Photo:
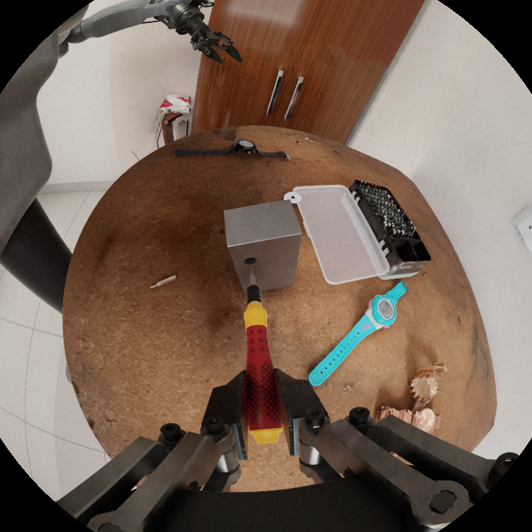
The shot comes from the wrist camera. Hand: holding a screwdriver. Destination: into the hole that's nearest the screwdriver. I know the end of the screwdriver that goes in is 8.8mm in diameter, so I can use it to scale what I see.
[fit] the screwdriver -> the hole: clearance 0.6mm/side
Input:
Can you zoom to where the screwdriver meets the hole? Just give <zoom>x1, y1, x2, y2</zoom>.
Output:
<zoom>210, 210, 310, 310</zoom>
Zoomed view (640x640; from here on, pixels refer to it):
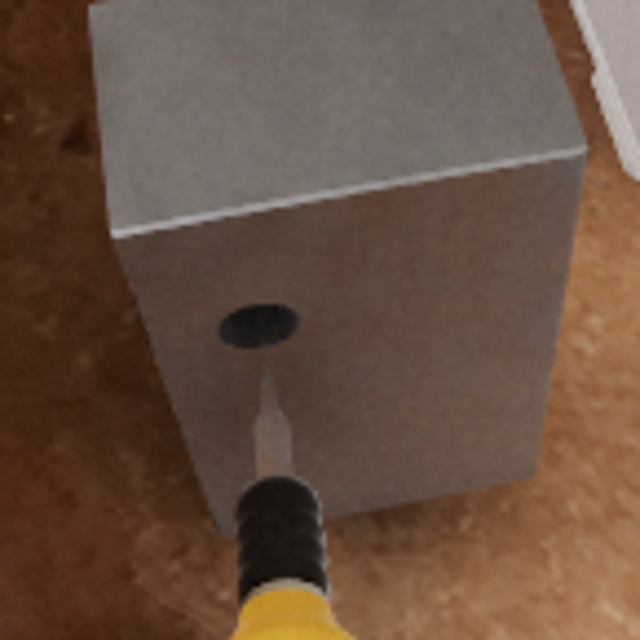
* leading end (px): (267, 372)
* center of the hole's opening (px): (258, 326)
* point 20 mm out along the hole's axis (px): (285, 477)
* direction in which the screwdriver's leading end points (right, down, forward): [-0.10, -0.70, 0.70]
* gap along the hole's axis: 1.5 mm
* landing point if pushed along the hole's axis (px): (265, 362)
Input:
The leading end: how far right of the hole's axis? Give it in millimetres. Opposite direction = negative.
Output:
0.2
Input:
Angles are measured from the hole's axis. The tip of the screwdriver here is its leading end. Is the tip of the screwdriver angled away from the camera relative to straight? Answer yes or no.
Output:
yes
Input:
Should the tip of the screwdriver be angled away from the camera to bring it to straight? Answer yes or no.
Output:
no
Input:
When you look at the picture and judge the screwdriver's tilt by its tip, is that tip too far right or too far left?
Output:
The tip is too far right.
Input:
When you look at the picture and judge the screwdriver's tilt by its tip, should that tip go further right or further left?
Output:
The tip should go further left.
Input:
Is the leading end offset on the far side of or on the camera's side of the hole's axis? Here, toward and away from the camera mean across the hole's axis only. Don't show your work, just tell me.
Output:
far side
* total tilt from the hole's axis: 17 degrees
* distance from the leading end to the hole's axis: 8.8 mm
